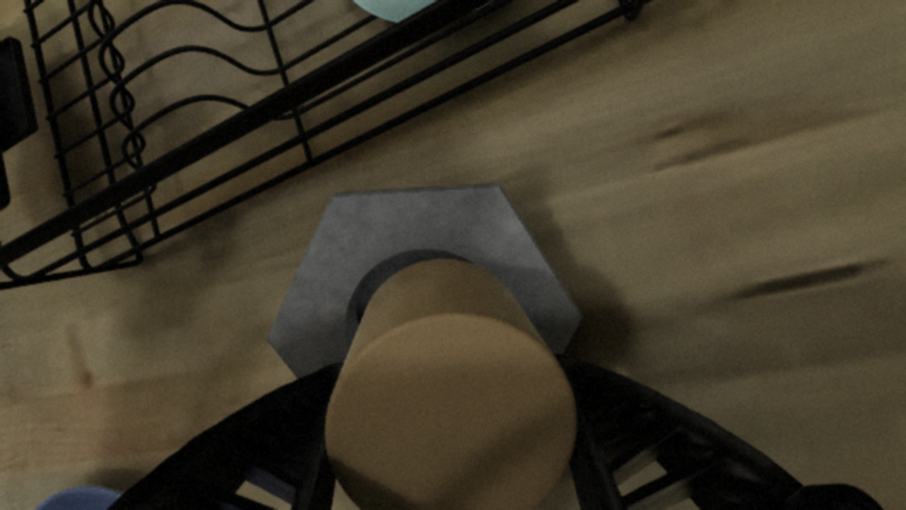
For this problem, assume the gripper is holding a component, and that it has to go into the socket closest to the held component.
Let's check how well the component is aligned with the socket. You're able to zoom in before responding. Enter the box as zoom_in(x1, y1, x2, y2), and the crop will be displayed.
zoom_in(270, 120, 640, 490)
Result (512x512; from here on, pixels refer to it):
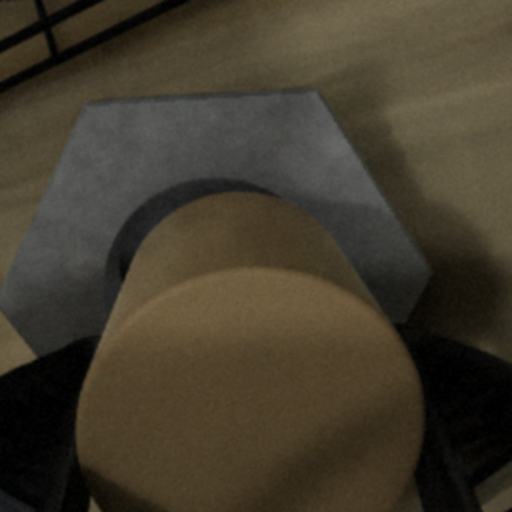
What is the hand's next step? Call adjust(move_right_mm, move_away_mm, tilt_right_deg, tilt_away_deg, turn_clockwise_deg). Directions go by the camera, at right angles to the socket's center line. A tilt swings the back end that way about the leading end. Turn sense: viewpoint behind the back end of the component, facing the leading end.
adjust(-6.0, 0.8, -1, -2, 0)
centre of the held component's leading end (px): (238, 301)
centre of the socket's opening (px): (216, 288)
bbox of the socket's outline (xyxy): [104, 178, 326, 390]
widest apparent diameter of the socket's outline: 224 px
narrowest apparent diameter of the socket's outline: 212 px
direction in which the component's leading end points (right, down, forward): [-0.07, -0.20, 0.98]
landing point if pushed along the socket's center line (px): (238, 285)
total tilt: 2°
